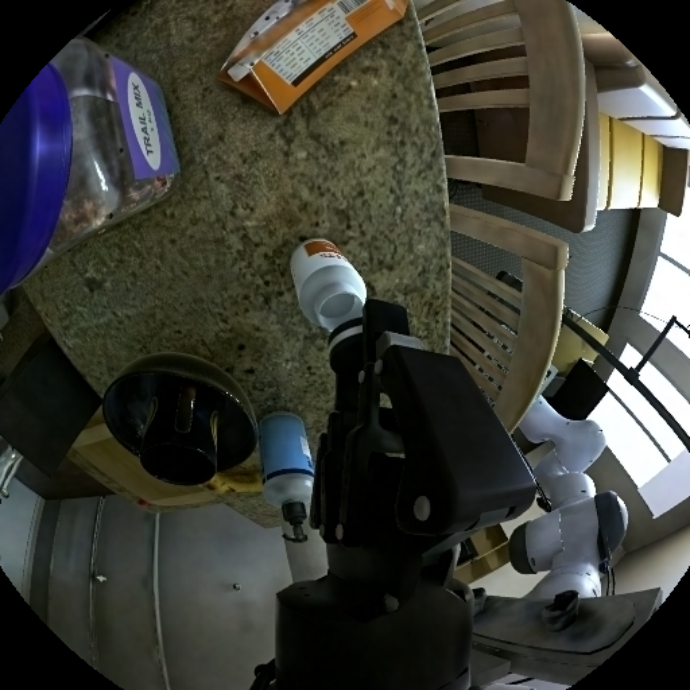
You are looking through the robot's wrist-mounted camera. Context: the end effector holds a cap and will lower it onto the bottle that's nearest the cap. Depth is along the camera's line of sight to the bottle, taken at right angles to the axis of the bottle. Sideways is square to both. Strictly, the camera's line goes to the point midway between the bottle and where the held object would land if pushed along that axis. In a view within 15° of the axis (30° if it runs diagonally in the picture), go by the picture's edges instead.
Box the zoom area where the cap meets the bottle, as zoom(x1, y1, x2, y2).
zoom(250, 210, 440, 400)
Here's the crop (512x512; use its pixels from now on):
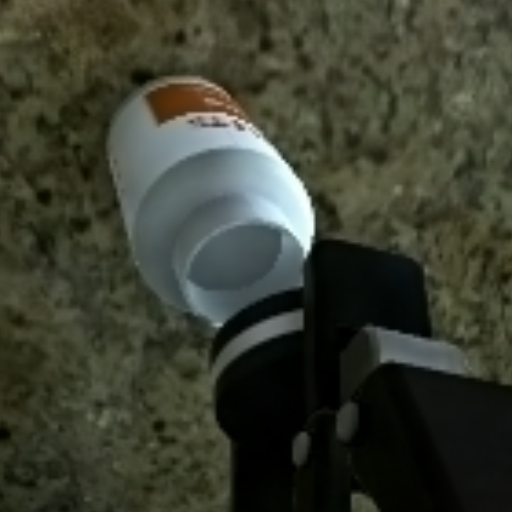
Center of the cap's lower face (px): (308, 348)
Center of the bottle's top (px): (245, 276)
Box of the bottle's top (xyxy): [183, 219, 305, 329]
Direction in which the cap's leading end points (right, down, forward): [-0.10, -0.82, 0.57]
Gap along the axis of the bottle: 41.9 mm
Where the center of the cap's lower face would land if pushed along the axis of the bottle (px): (255, 251)
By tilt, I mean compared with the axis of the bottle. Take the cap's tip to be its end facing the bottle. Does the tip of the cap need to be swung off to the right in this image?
No.
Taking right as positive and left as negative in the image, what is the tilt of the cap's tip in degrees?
15°
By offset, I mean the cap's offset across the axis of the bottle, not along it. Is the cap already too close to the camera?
Yes
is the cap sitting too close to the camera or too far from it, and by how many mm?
too close to the camera, 5.2 mm
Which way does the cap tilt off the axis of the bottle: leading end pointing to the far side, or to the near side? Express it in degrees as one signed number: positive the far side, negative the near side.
-14
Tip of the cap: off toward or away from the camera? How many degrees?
Toward, 14°
